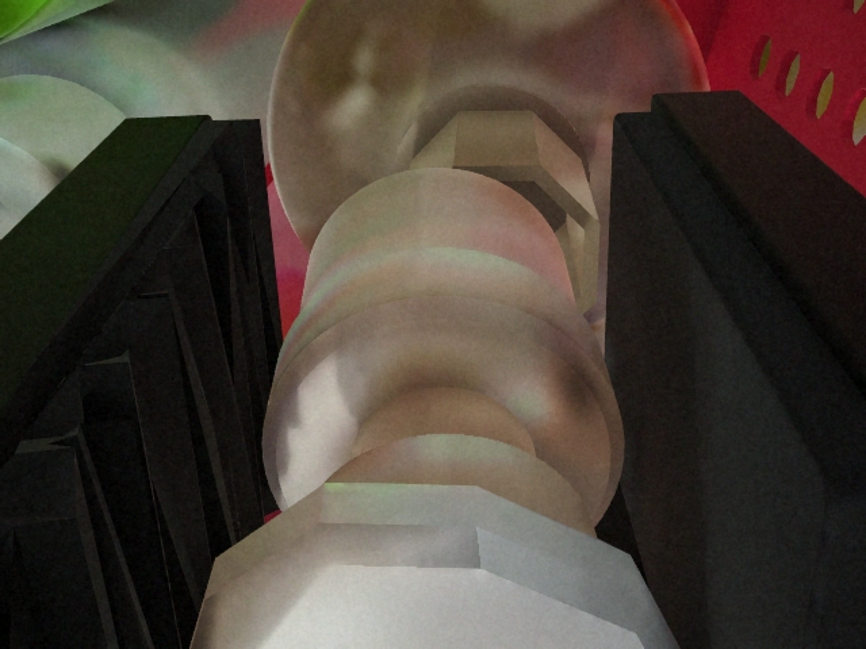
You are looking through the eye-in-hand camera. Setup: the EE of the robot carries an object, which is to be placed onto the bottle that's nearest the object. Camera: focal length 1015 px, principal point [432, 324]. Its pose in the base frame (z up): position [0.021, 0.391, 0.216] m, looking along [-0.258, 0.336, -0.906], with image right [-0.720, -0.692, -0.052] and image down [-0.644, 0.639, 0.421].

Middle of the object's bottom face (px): [437, 292]
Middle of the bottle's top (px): [496, 265]
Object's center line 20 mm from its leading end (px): [434, 414]
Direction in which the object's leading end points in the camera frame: [0.01, -0.47, 0.88]
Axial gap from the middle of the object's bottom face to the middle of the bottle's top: 0.003 m
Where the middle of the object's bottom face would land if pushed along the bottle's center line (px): [438, 278]

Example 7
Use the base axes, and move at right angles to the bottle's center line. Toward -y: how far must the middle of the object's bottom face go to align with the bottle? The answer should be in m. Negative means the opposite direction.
0.005

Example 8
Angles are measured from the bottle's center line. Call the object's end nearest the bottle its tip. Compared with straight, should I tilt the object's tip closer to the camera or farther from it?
Farther from the camera.

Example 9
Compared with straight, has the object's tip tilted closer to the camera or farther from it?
Closer to the camera.

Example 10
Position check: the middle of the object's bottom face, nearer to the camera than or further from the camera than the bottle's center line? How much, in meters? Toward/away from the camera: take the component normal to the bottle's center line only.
0.002 m further

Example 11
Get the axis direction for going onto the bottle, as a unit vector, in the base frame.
[0.00, 0.00, -1.00]

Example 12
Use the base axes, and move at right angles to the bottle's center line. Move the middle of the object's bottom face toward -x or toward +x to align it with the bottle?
-x

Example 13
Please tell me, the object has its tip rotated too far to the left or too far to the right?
Too far to the left.

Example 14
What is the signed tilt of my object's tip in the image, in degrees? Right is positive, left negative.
-2.2°

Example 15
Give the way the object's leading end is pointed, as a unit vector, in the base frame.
[0.07, -0.02, -1.00]
